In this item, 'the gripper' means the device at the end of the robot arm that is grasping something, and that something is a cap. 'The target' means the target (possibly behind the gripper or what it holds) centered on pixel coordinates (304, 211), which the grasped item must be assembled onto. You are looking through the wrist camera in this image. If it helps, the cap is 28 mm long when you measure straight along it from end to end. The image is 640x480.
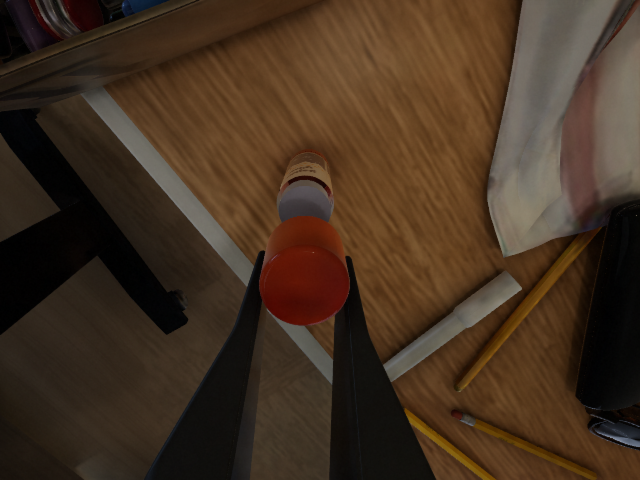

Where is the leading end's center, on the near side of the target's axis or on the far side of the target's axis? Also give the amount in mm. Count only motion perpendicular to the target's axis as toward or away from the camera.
5.0 mm to the far side
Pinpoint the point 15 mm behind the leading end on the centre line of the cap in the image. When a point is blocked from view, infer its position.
(305, 270)
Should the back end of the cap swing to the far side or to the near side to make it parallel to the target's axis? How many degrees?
0°
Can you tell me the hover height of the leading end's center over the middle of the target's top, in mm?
31.6
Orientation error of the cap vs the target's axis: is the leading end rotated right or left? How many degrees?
1° left
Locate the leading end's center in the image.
(304, 251)
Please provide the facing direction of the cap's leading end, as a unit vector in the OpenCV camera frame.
[-0.05, -0.37, 0.93]
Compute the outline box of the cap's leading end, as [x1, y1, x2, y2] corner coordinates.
[266, 215, 342, 285]
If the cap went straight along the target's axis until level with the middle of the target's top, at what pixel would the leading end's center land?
(305, 222)
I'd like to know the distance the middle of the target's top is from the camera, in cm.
17.2 cm
